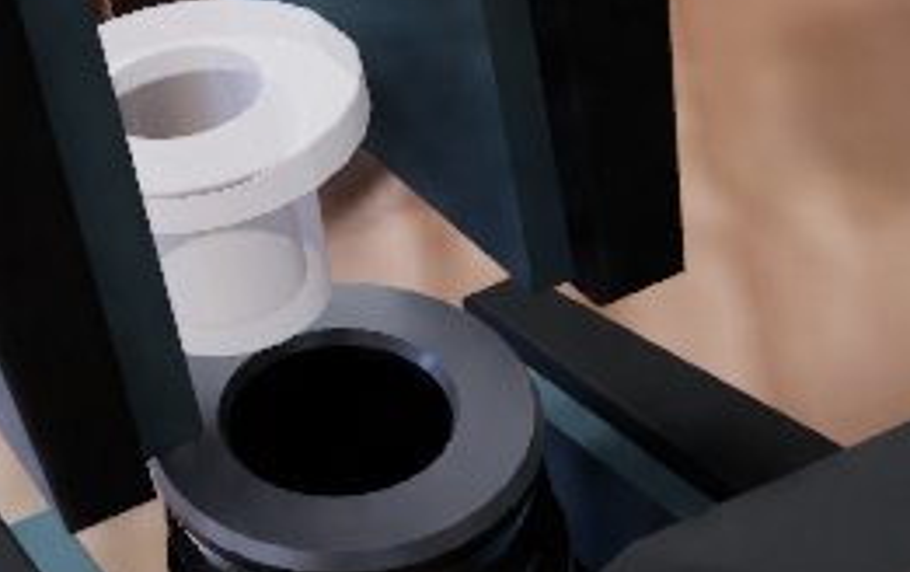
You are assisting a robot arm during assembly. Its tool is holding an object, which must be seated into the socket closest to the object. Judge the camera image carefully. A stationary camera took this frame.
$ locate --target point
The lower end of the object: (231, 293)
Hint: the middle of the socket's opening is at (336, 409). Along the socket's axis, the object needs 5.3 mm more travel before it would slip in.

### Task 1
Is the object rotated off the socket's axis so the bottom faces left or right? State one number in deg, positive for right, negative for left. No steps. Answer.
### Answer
1.4

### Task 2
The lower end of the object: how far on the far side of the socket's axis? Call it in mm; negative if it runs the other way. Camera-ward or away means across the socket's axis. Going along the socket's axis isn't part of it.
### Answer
4

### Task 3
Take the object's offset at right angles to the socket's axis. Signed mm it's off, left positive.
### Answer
4 mm

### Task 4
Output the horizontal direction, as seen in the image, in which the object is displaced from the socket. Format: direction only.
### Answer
left

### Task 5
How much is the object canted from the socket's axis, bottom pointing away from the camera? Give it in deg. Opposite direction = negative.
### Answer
-4.3

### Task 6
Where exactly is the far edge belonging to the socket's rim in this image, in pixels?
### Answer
(318, 334)

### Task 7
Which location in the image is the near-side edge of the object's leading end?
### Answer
(242, 356)

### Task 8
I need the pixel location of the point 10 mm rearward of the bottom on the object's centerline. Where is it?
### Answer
(189, 130)

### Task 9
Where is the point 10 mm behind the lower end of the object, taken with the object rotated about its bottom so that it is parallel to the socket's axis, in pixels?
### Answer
(196, 138)

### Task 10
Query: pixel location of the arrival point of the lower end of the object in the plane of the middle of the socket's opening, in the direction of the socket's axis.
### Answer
(248, 370)
